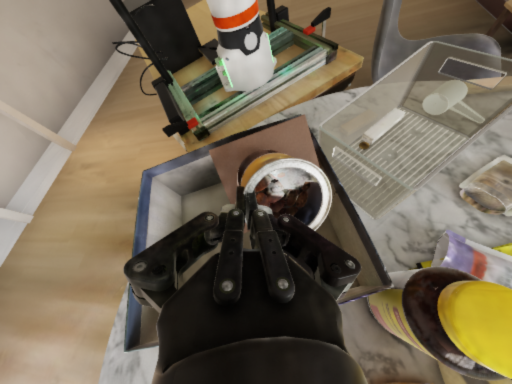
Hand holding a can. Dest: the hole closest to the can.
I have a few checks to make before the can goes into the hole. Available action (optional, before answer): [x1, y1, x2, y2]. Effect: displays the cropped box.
[190, 120, 320, 250]
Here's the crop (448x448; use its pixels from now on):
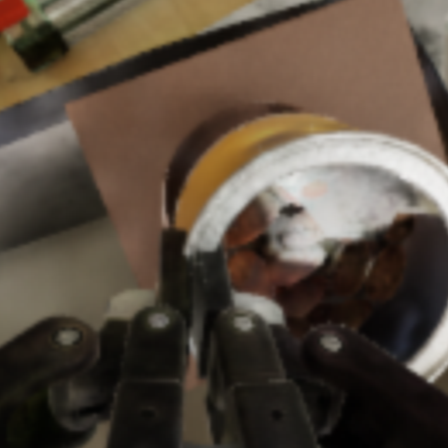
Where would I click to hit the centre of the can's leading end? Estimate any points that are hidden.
(289, 229)
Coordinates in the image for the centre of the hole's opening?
(264, 205)
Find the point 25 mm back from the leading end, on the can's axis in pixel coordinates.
(308, 251)
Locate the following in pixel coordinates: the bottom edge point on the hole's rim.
(263, 304)
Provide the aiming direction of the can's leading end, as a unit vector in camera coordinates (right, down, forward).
[-0.14, -0.31, 0.94]
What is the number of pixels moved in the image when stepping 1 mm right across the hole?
2.4
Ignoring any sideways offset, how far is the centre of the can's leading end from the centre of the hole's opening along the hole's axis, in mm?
Hard to tell from nearly end-on: probably 14 to 41 mm. A side view would settle it.
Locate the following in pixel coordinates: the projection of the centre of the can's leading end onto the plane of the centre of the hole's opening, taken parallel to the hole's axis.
(276, 214)
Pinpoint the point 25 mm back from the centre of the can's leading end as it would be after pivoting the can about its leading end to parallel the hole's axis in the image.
(301, 243)
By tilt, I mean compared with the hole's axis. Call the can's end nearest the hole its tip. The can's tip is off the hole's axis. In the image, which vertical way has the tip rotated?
Up
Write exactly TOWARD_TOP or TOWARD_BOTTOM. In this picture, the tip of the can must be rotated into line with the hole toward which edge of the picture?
TOWARD_BOTTOM
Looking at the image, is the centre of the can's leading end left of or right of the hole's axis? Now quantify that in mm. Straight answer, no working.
5.1 mm right
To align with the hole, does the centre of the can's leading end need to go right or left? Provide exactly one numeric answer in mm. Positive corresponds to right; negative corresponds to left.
-5.1
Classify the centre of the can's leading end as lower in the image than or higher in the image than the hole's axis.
lower
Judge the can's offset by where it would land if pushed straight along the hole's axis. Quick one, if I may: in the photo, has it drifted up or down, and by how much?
Down, 3.8 mm
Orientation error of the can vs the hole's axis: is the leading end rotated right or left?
left
